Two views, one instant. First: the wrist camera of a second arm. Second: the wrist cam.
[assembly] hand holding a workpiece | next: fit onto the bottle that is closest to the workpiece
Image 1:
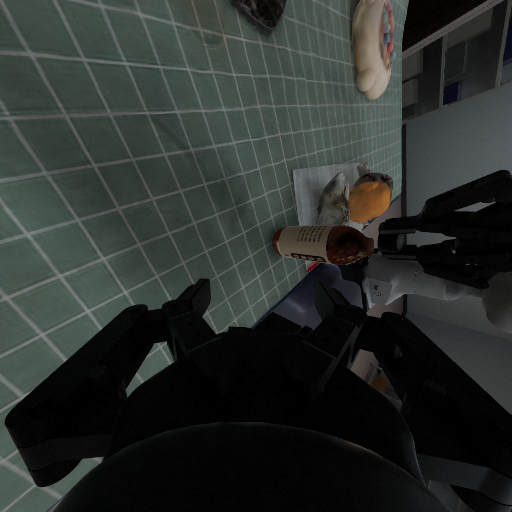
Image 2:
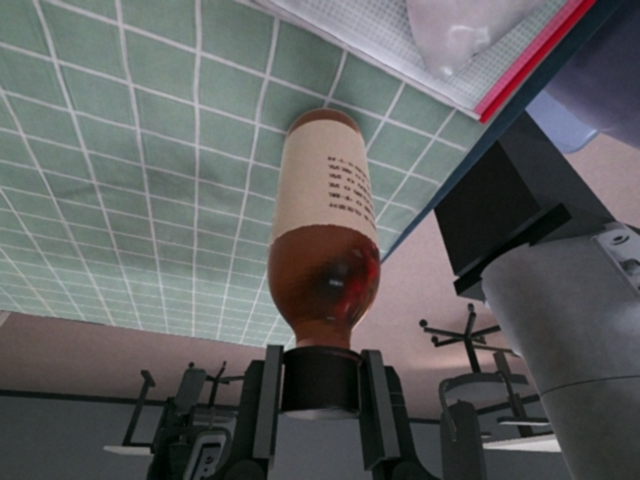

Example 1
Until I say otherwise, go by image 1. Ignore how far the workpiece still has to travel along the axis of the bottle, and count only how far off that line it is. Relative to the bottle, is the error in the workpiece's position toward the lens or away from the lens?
Away from the lens
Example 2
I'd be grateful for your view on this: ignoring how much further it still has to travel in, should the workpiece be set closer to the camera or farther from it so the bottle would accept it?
closer
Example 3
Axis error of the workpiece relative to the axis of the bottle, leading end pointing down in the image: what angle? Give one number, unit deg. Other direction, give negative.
-1
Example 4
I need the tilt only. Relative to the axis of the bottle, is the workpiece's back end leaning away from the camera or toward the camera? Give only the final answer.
toward
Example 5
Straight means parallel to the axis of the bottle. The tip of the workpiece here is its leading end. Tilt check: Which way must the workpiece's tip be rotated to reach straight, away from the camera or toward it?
The tip must be rotated 2° toward the camera.
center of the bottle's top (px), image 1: [370, 247]
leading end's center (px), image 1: [382, 239]
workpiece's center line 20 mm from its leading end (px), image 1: [399, 240]
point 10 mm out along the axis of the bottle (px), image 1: [378, 247]
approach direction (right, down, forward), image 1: [-0.63, -0.11, 0.77]
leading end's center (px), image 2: [321, 358]
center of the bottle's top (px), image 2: [323, 347]
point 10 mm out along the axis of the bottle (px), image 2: [322, 369]
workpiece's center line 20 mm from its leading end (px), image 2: [320, 412]
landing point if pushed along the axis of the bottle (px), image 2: [322, 335]
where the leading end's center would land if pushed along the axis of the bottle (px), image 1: [374, 239]
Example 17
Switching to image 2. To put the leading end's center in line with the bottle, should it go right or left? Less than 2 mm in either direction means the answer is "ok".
ok
